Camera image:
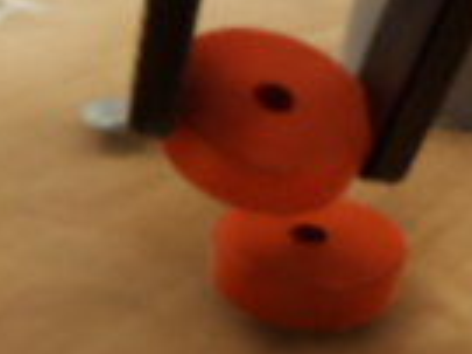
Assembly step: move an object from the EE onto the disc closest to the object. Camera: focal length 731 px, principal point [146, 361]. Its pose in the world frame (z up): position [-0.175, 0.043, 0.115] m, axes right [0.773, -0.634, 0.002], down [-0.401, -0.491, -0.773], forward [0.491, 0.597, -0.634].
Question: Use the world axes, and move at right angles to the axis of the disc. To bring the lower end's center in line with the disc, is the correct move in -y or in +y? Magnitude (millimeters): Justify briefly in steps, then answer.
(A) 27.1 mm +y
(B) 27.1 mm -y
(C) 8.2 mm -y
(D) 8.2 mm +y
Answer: Move right ≈ 11.7 mm, along [0.63, -0.78, 0.00]
Move away from the camera ≈ 1.4 mm, along [0.78, 0.63, 0.00]
y: 11.7 × -0.78 + 1.4 × 0.63 = -8.2 mm
=> C
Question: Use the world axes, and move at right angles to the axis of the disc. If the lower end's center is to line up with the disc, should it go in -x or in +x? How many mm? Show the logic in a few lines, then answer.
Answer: Move right ≈ 11.7 mm, along [0.63, -0.78, 0.00]
Move away from the camera ≈ 1.4 mm, along [0.78, 0.63, 0.00]
x: 11.7 × 0.63 + 1.4 × 0.78 = 8.5 mm
=> +x, 8.5 mm
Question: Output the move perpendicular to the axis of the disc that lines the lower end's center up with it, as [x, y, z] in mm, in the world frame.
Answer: [8.5, -8.2, 0.0]
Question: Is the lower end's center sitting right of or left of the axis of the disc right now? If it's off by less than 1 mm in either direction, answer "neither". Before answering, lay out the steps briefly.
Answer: Lower end at [254, 142], disc at [308, 233]
Gap along the axis ≈ 17.5 mm
Pushed straight on, it lands at [246, 230]
Its miss has a component of 62.3 px left
Scale that way ≈ 5.32 px/mm
Offset = 62.3 / 5.32 = 11.7 mm
=> left
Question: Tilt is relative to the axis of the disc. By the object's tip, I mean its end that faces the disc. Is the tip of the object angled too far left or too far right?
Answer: Too far left
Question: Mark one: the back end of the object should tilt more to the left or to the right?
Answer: left
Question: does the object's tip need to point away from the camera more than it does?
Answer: no
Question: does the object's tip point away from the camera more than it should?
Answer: yes
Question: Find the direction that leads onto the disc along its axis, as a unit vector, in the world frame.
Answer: [0.00, 0.00, -1.00]
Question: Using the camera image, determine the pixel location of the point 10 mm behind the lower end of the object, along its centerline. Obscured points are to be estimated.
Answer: [273, 95]
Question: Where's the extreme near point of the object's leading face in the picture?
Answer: [235, 212]
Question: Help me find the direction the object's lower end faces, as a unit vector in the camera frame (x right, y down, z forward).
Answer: [-0.19, 0.52, 0.83]
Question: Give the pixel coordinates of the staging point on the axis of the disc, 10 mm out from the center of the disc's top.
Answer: [316, 184]
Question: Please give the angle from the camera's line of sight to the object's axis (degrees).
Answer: 52°
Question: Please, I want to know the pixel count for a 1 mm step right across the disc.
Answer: 5.4
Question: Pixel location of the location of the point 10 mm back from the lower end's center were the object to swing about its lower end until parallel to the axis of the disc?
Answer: [260, 84]
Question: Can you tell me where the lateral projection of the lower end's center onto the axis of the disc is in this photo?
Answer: [322, 144]
